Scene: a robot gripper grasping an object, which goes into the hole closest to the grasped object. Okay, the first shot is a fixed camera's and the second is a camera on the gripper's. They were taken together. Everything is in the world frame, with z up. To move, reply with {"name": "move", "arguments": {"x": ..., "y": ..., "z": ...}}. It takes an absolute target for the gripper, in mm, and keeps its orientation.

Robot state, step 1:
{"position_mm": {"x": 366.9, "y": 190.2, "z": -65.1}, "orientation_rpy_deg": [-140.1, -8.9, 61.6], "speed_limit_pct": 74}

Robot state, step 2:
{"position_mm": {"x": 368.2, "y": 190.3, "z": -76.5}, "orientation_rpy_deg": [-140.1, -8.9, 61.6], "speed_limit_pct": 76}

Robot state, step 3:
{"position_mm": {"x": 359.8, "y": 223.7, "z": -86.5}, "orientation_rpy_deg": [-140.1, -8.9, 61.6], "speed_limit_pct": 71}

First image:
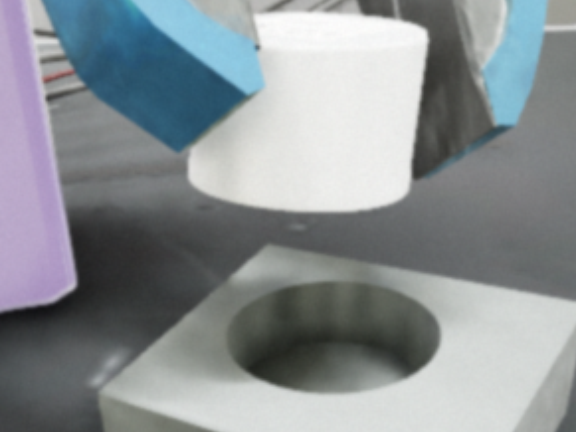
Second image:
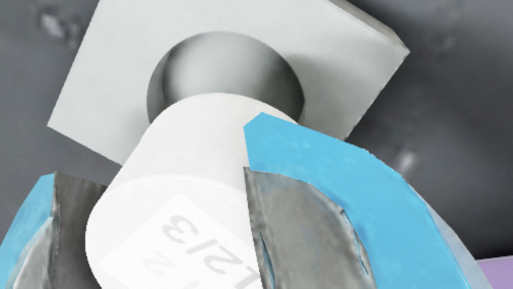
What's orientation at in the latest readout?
[-140.1, -8.9, 61.6]
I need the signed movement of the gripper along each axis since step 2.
{"x": -8.4, "y": 33.4, "z": -10.0}
